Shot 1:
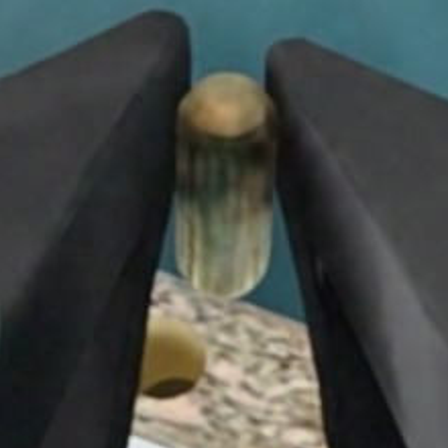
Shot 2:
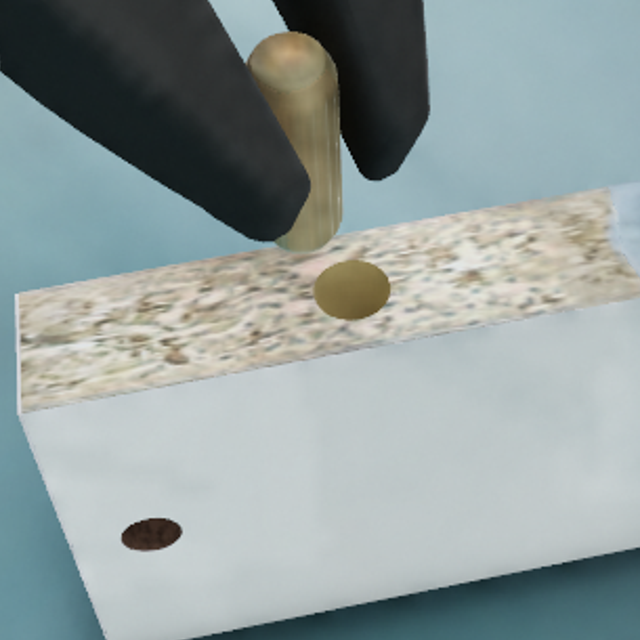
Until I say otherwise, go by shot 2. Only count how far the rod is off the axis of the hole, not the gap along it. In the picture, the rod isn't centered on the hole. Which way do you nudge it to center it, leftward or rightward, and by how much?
Rightward, 4.4 mm
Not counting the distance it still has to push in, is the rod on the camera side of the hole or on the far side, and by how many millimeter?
On the camera side, 5.0 mm.
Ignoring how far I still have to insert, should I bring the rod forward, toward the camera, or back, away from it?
I should bring it back.
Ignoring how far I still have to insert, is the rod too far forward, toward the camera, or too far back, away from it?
It's too far forward.
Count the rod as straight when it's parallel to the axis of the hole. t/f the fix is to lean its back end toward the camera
false
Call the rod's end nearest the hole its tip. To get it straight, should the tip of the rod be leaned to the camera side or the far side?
Lean it 10° to the camera side.
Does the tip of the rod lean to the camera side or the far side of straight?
It leans to the far side, by 10°.
